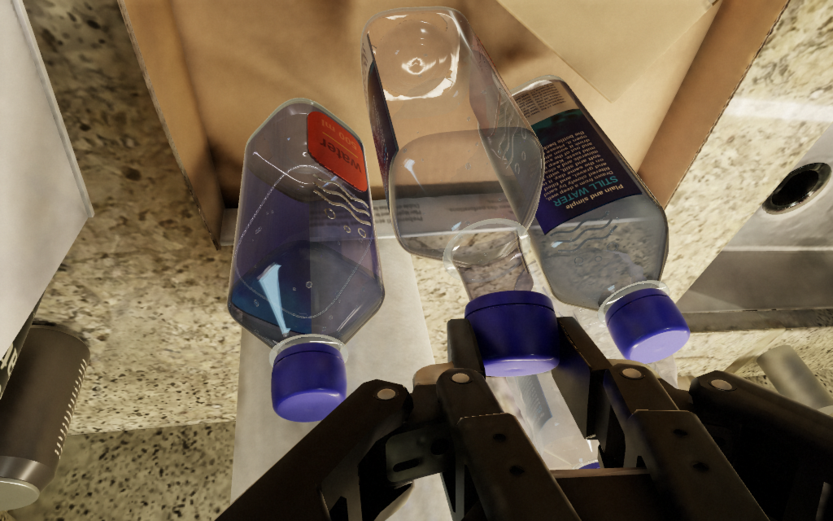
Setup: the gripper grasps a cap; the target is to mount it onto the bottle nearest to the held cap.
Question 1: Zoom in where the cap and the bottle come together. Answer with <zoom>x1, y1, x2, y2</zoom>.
<zoom>440, 230, 590, 380</zoom>
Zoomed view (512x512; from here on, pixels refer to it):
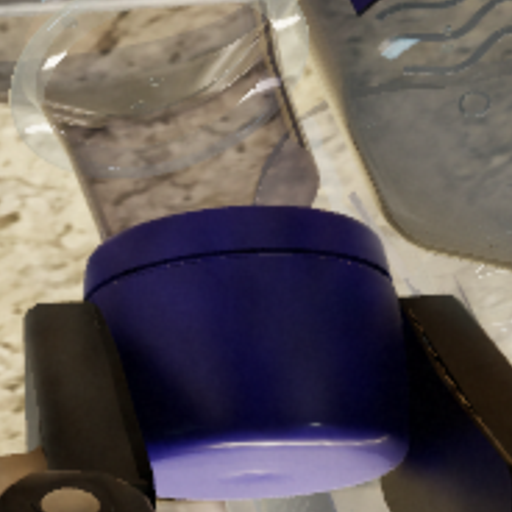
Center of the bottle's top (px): (209, 208)
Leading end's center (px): (231, 253)
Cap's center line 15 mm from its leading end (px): (246, 403)
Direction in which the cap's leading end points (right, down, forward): [-0.02, -0.92, 0.40]
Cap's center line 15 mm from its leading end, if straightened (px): (279, 380)
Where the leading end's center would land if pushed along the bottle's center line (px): (213, 205)
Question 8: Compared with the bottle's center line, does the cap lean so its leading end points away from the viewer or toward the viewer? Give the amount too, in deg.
15° toward
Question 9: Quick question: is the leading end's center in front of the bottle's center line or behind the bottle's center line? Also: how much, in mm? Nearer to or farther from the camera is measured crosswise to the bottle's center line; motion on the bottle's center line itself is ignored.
0 mm
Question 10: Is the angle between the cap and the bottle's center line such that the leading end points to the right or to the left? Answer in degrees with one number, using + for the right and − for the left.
+14
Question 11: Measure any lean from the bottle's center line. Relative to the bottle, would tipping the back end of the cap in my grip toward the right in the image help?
Yes
